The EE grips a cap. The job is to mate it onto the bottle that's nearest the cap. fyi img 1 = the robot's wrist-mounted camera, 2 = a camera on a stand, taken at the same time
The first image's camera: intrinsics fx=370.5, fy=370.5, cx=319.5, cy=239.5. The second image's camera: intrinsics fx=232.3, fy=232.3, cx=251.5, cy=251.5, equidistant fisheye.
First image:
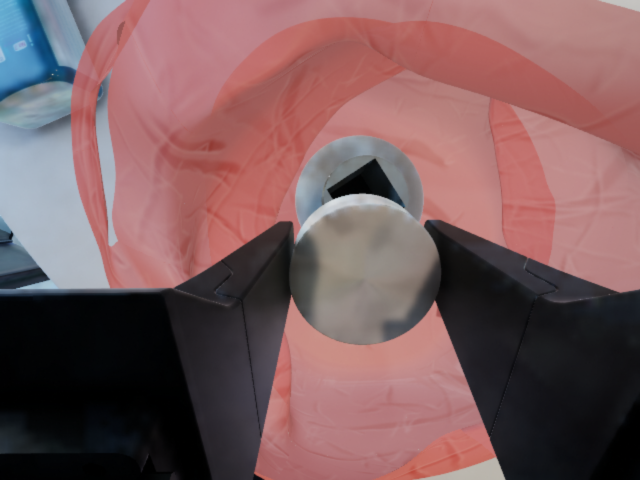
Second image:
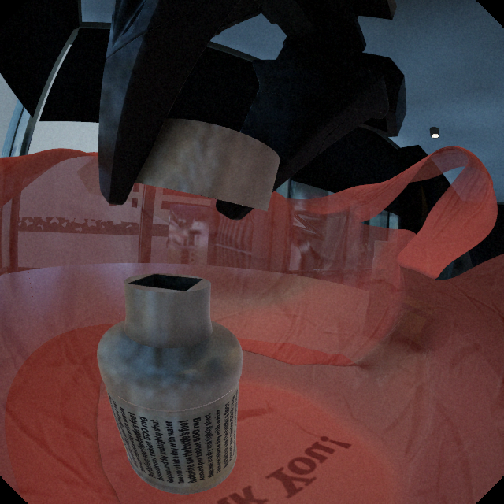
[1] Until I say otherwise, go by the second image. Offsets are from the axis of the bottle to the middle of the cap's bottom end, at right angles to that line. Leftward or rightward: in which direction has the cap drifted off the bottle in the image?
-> Rightward
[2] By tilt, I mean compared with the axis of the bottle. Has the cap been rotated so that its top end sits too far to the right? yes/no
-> yes
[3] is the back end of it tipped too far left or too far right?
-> right
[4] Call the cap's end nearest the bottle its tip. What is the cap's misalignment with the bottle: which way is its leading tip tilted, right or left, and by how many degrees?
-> Left, 8 degrees
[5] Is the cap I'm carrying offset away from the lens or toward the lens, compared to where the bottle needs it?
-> It's offset toward the lens.
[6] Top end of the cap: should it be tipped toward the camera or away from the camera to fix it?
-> away
